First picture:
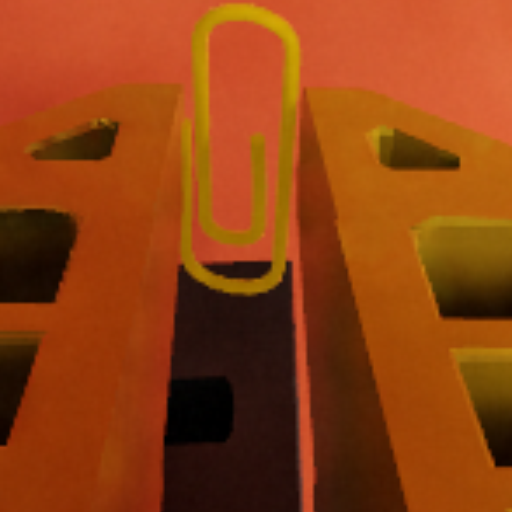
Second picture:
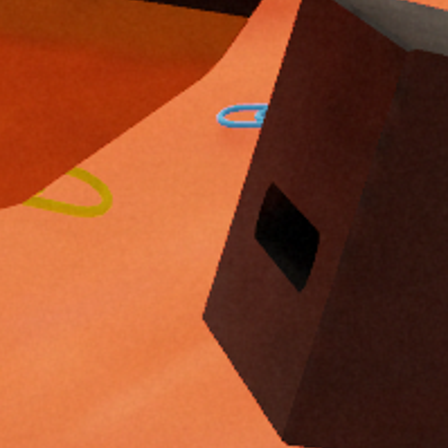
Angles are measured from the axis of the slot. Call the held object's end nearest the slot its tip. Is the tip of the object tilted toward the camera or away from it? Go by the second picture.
toward
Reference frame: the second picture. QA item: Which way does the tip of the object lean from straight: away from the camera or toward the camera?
The tip leans 3° toward the camera.
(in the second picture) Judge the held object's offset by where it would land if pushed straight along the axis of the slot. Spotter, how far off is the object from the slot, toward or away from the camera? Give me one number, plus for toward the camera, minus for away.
-8.1 mm
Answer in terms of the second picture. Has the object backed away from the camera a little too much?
Yes
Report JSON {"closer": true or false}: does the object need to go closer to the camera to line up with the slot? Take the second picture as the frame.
{"closer": true}
